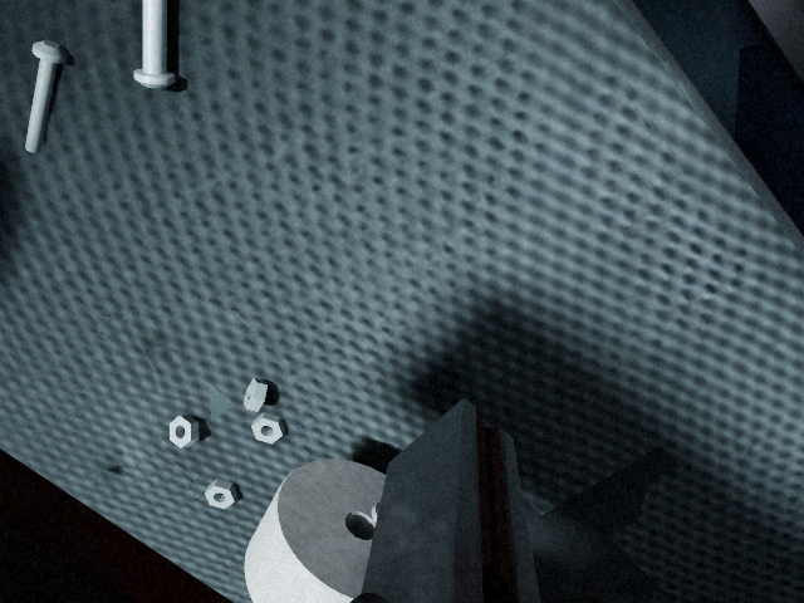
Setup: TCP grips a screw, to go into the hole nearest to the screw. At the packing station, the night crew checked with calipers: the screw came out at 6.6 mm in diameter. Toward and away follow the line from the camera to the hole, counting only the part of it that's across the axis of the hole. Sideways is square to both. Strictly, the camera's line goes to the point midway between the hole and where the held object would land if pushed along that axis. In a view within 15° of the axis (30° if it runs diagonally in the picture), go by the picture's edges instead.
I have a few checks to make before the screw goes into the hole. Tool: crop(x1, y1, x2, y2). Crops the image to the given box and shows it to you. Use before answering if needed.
crop(330, 473, 460, 603)
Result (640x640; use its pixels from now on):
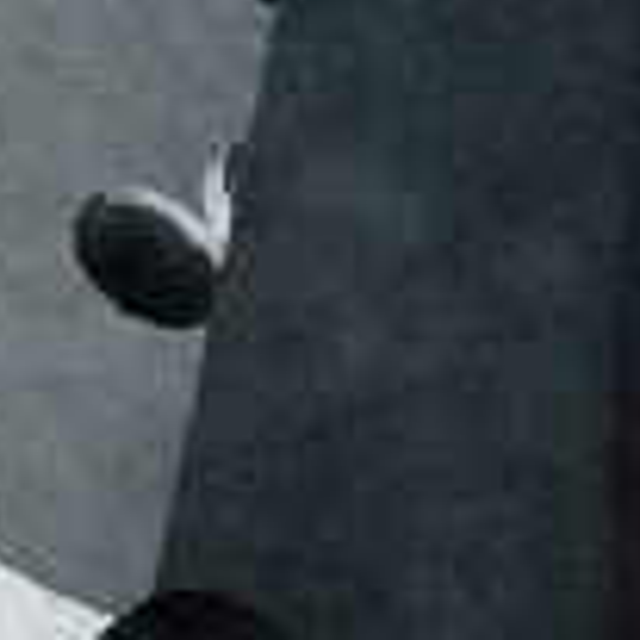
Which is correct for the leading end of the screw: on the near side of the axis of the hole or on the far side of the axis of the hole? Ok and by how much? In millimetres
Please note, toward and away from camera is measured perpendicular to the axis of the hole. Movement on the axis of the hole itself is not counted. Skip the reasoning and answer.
far side, 3 mm
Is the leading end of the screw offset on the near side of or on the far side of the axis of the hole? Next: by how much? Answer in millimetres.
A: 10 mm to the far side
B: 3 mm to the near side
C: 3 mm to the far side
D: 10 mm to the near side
C
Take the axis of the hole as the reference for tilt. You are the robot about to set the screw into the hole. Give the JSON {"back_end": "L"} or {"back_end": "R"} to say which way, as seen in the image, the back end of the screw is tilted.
{"back_end": "R"}
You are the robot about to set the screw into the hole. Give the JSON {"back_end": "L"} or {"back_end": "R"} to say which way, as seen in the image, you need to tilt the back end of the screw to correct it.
{"back_end": "L"}
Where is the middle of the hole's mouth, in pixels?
(152, 257)
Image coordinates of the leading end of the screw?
(239, 233)
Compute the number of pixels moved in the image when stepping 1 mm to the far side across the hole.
15.3
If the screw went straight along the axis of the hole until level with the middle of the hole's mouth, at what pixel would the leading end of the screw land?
(226, 252)
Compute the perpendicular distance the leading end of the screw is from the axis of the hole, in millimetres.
4 mm
